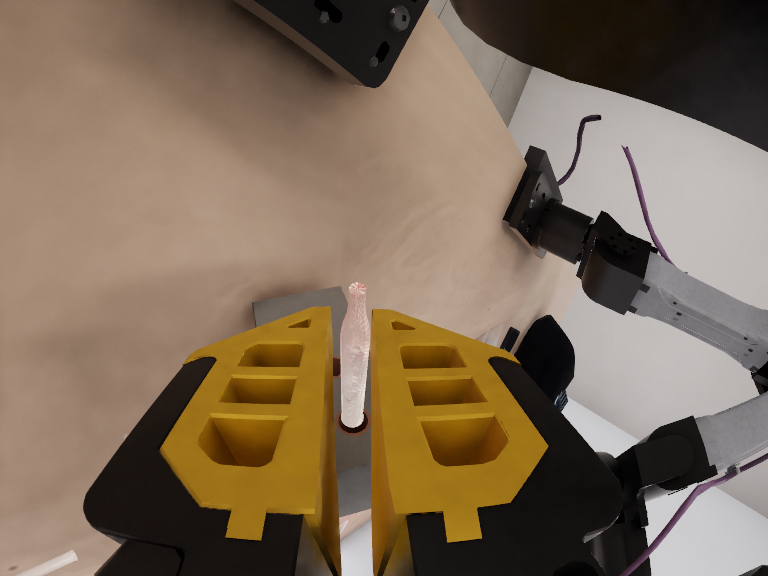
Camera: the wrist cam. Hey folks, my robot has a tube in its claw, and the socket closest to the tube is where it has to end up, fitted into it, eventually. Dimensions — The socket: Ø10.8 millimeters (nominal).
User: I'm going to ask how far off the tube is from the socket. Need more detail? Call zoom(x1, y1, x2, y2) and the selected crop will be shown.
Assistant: zoom(270, 340, 430, 500)
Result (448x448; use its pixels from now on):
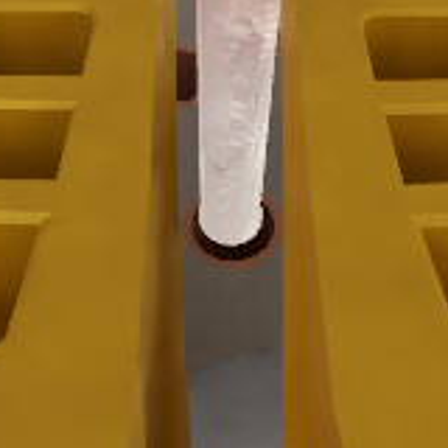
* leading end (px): (230, 216)
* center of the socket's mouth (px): (232, 225)
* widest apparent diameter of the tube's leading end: 64 px
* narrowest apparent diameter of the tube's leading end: 57 px
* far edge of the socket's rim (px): (232, 191)
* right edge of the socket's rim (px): (274, 224)
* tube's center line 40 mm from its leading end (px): (238, 31)
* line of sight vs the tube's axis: 23°
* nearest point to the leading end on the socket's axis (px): (231, 162)
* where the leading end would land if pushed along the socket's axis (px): (231, 276)
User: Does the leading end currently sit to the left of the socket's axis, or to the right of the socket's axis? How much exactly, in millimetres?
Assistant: left, 0.3 mm
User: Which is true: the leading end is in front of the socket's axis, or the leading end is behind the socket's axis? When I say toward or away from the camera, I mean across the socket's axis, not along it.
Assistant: in front
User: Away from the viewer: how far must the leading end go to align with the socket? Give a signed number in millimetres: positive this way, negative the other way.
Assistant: 7.7
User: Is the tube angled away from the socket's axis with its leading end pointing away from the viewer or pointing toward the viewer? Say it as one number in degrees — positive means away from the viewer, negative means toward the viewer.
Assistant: 9
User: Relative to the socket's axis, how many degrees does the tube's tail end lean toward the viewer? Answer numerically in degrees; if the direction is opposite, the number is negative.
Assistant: 9
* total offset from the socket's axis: 7.7 mm
